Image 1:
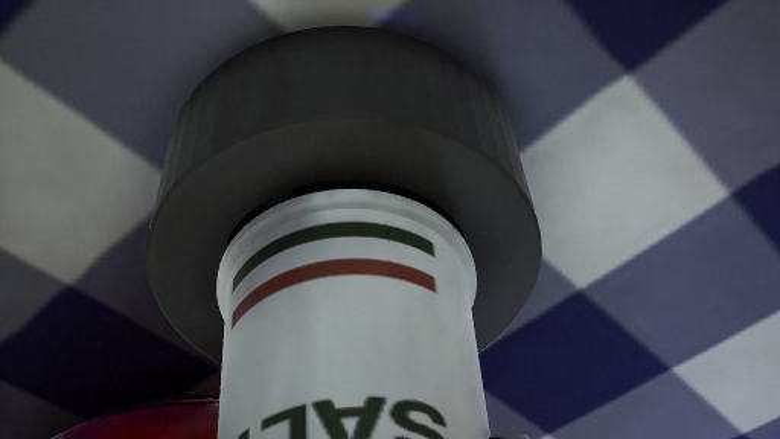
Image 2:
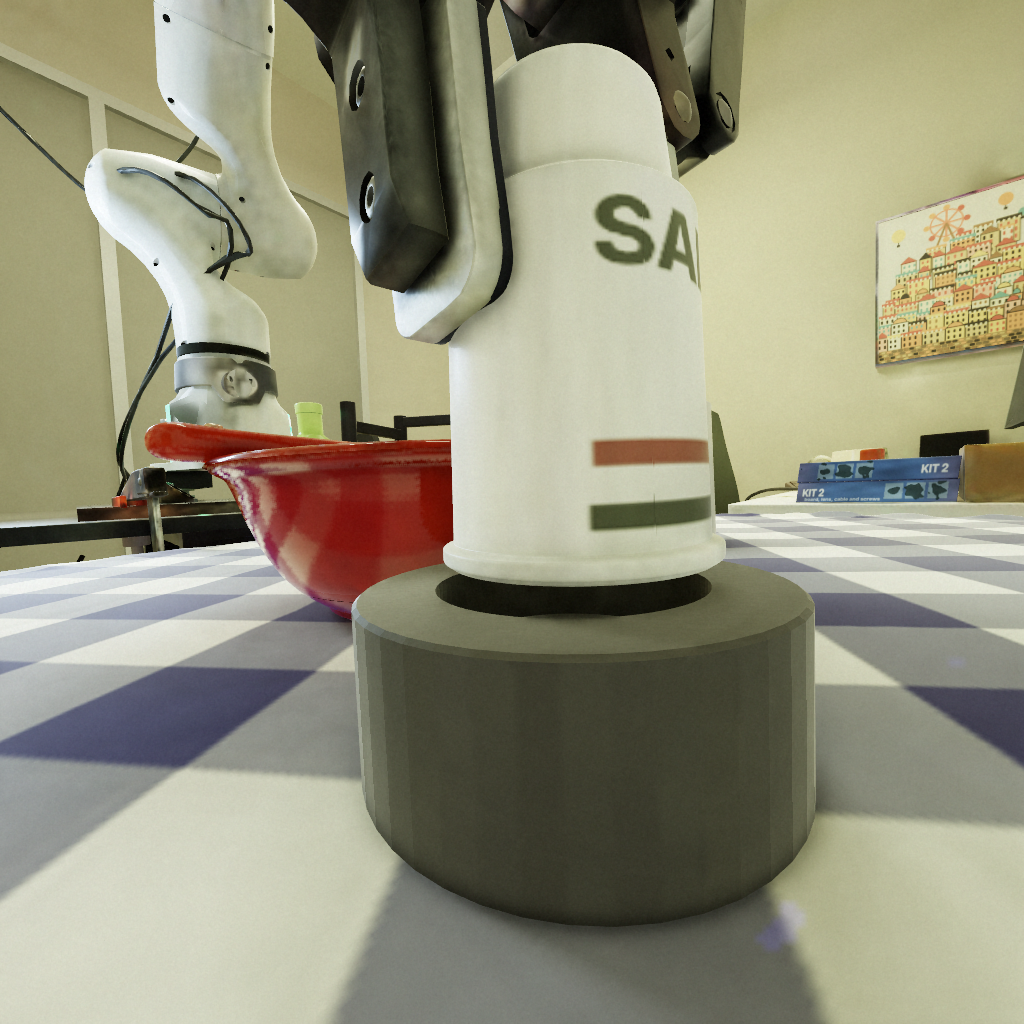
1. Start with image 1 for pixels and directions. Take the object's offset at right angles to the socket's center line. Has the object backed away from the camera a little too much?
No
